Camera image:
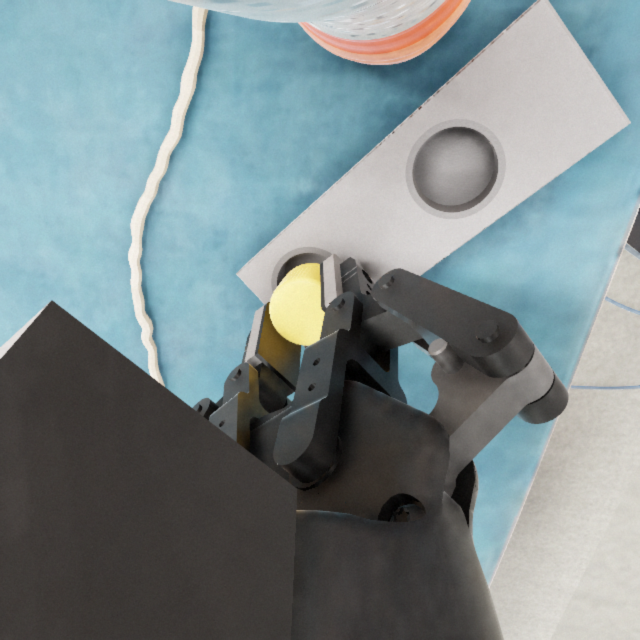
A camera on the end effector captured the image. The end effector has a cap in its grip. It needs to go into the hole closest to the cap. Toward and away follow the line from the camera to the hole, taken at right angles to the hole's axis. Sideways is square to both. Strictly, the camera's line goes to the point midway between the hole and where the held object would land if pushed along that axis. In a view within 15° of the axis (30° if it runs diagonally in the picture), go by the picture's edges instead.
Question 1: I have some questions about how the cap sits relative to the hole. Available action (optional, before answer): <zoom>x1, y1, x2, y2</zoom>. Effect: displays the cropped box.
<zoom>220, 210, 380, 370</zoom>
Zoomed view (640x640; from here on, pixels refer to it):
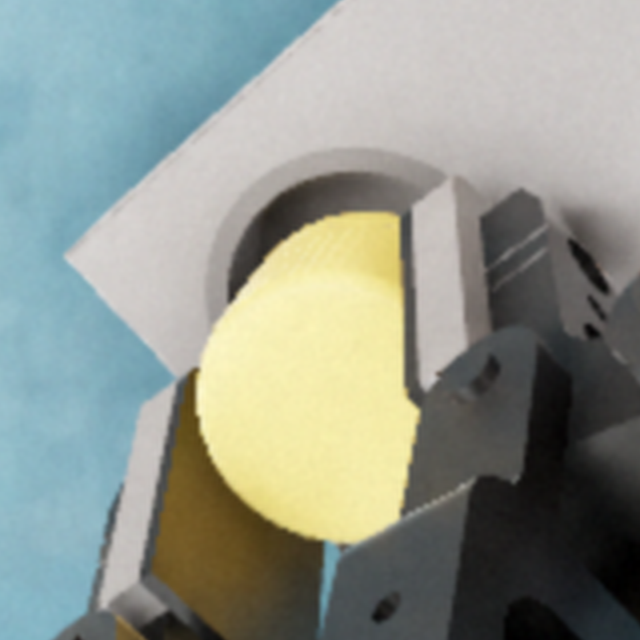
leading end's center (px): [374, 347]
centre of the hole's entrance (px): [364, 307]
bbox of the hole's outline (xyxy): [227, 171, 504, 435]
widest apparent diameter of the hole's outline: 284 px
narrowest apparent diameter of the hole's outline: 256 px
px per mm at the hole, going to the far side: 8.6
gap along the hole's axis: 3.0 mm
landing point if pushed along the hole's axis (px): [380, 336]
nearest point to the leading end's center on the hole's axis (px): [358, 318]
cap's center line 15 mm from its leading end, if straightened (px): [342, 404]
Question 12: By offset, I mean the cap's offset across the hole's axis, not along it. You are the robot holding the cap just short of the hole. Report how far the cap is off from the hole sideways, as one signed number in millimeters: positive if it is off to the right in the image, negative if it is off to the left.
+3.0 mm
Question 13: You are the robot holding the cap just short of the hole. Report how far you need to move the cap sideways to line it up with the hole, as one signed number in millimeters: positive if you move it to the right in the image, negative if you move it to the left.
-3.0 mm
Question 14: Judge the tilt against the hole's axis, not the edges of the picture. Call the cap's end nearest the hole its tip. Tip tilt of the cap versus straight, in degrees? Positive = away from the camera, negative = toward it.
+4°
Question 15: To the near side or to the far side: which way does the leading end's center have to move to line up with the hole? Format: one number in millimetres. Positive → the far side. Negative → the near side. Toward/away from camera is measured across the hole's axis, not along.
-2.0
